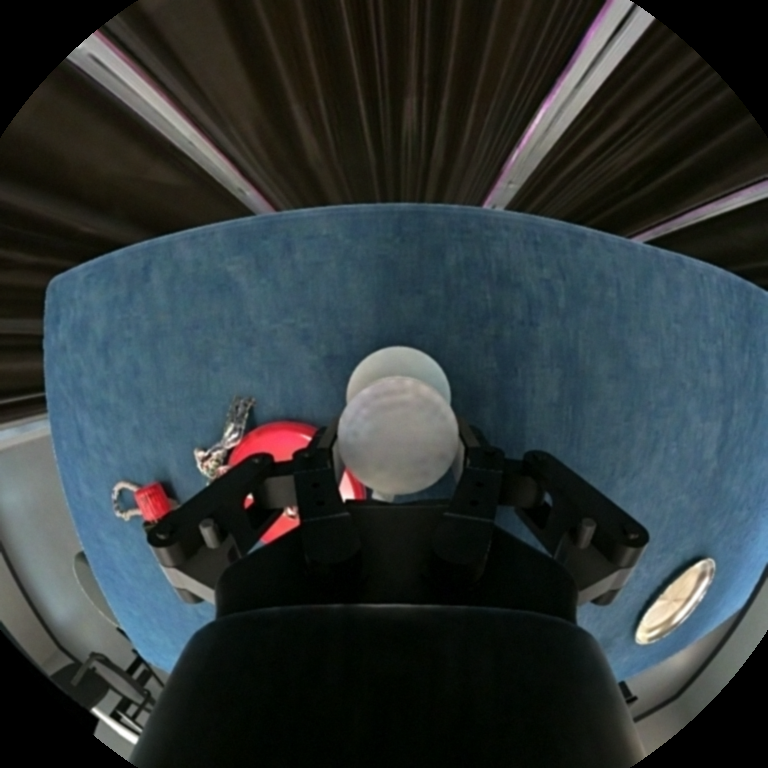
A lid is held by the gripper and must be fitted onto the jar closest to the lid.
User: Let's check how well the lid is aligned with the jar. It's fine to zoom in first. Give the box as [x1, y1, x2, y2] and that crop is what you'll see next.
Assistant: [270, 290, 530, 550]
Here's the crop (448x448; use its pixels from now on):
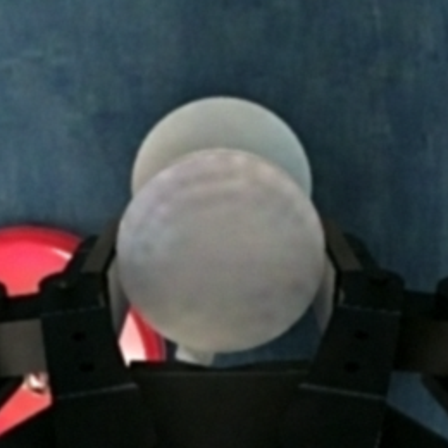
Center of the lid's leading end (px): [220, 247]
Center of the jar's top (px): [221, 188]
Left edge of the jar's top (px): [131, 187]
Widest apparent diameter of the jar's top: 181 px
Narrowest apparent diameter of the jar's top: 175 px
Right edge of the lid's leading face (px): [318, 247]
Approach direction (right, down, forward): [0.05, -0.12, 0.99]
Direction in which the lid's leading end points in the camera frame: [0.05, -0.12, 0.99]

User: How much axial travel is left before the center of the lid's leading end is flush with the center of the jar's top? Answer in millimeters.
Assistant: Unclear when looking along the axis: about 3 to 18 mm. A look from the side would help.
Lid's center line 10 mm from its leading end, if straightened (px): [220, 258]
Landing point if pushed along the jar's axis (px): [220, 242]

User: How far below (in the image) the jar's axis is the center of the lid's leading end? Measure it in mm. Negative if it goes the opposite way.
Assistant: 14.9

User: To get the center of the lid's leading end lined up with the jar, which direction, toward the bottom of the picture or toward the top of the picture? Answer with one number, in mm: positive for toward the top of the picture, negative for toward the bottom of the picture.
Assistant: 14.9

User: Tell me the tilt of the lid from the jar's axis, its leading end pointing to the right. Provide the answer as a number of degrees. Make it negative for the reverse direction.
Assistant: 0

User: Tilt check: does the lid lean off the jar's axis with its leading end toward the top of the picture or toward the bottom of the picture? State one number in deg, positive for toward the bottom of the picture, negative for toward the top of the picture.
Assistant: 0
